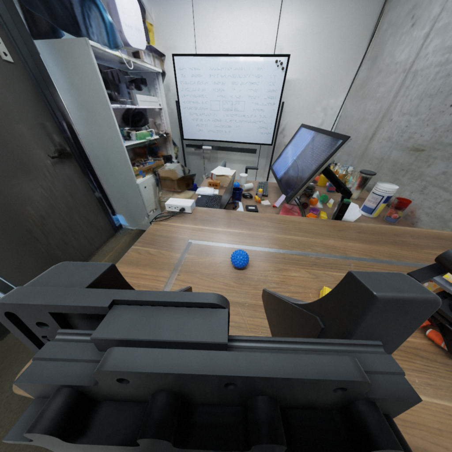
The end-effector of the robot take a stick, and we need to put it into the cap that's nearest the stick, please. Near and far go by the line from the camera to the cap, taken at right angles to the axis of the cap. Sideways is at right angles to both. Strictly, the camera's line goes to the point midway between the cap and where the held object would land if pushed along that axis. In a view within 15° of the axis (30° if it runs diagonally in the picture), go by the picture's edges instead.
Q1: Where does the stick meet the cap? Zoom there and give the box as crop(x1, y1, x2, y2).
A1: crop(352, 290, 452, 390)
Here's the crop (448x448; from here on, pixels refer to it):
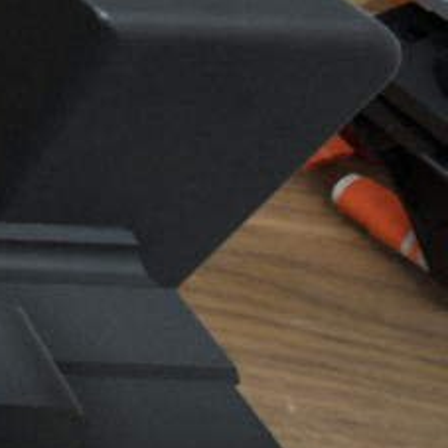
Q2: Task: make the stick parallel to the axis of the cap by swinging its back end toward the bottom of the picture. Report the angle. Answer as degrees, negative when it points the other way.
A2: 19
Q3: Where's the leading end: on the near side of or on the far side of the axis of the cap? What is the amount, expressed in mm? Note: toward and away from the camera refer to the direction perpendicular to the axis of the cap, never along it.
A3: Hard to tell from this view: probably between 19.0 mm to the near side and 11.0 mm to the far side. A closer look or another angle would help.
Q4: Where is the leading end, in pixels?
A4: (344, 187)
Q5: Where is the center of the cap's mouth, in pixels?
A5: (328, 160)
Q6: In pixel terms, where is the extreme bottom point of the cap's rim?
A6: (304, 168)
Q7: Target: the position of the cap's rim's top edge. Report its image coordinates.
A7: (352, 151)
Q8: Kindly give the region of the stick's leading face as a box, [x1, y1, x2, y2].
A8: [329, 173, 359, 202]
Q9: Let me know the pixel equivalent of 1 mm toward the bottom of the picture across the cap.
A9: 2.1
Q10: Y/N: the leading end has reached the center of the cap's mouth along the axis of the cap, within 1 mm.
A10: No
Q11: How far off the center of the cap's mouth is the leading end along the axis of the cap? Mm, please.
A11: 12.4 mm
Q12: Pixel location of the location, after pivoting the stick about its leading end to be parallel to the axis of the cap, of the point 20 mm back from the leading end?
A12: (388, 230)
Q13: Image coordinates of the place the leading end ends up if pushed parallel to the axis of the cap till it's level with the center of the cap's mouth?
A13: (318, 163)
